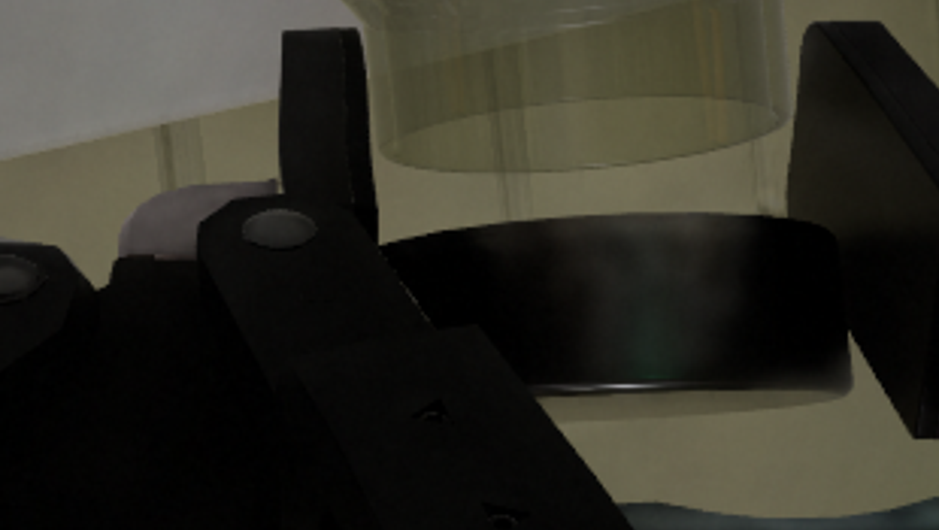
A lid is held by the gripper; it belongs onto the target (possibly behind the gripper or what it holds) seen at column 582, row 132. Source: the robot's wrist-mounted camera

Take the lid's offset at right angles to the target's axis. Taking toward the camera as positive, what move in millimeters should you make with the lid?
-4.4 mm
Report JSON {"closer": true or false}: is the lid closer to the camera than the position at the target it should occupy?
{"closer": true}
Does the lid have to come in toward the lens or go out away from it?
out
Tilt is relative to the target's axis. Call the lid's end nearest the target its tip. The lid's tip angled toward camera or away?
away
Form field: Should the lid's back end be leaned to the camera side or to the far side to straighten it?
The back end should be leaned 21.9° to the far side.
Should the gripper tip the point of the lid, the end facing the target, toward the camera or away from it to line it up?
Toward the camera
